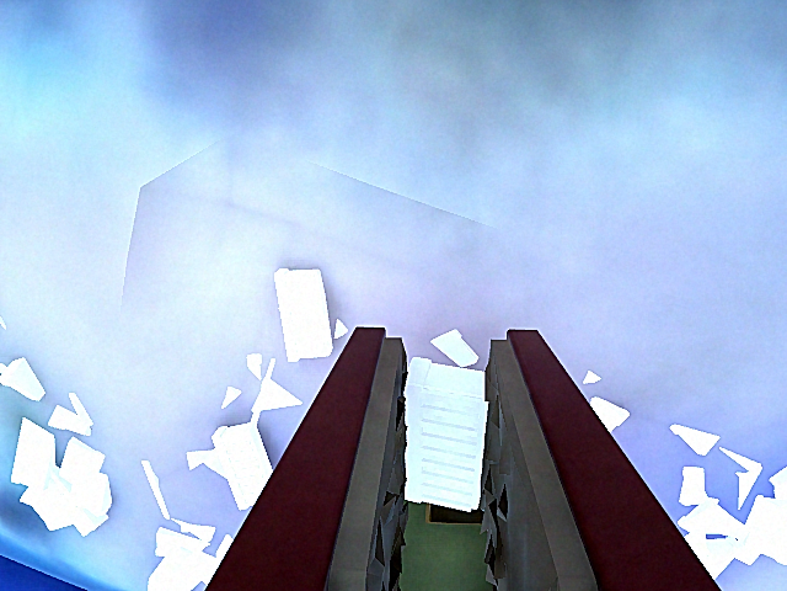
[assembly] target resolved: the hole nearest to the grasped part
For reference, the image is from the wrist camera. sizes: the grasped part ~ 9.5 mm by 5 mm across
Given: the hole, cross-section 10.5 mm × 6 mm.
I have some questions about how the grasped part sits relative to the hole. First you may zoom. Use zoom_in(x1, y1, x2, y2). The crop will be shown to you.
zoom_in(250, 251, 590, 591)
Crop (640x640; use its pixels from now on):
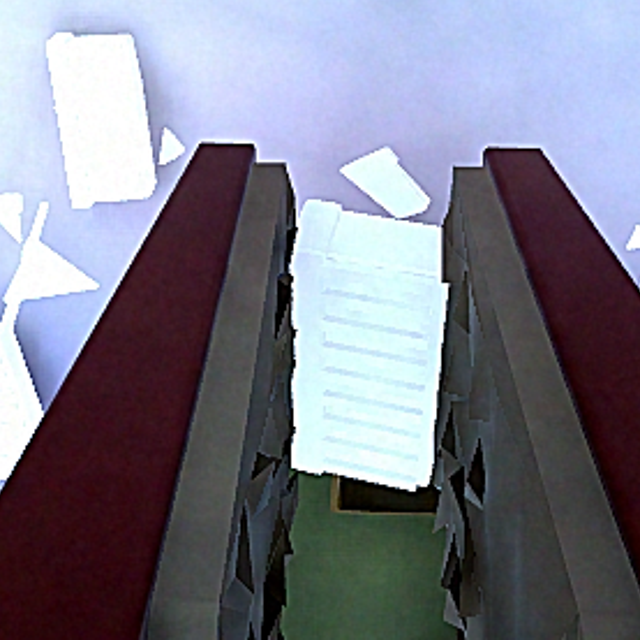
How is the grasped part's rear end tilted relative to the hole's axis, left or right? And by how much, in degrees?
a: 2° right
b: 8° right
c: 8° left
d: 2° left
a
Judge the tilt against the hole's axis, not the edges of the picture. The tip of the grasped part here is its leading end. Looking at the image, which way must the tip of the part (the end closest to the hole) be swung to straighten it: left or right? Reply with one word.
right
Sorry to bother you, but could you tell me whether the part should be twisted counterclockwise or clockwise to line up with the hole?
Counterclockwise
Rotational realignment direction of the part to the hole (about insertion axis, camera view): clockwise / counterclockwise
counterclockwise
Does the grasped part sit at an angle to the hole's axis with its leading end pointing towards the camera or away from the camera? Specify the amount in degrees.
away, 19°
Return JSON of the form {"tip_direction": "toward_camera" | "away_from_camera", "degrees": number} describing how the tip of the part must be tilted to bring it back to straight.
{"tip_direction": "toward_camera", "degrees": 19}
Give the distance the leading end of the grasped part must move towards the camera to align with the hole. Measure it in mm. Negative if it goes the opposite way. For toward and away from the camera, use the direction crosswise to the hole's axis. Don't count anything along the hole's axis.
-8
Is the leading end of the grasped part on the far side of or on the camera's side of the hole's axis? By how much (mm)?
camera's side, 8 mm
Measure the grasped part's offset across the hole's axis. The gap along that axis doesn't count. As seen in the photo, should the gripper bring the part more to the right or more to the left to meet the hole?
It should bring it more to the right.
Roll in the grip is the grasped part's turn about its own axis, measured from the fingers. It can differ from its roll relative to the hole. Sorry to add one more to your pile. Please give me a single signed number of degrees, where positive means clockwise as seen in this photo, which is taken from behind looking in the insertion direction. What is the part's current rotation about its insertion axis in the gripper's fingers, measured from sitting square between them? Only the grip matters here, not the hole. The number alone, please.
12
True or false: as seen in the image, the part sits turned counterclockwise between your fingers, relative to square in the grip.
False
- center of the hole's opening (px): [404, 488]
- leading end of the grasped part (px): [364, 455]
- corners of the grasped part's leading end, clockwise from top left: [307, 413], [438, 441], [426, 501], [289, 470]
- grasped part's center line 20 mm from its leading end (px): [372, 241]
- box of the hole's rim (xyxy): [336, 463, 474, 514]
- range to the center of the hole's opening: 9.4 cm
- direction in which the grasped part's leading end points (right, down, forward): [0.02, 0.82, 0.57]
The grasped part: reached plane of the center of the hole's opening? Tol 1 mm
no
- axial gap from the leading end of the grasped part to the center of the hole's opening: 9 mm
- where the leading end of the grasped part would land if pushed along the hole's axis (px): [366, 560]
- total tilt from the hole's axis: 19°
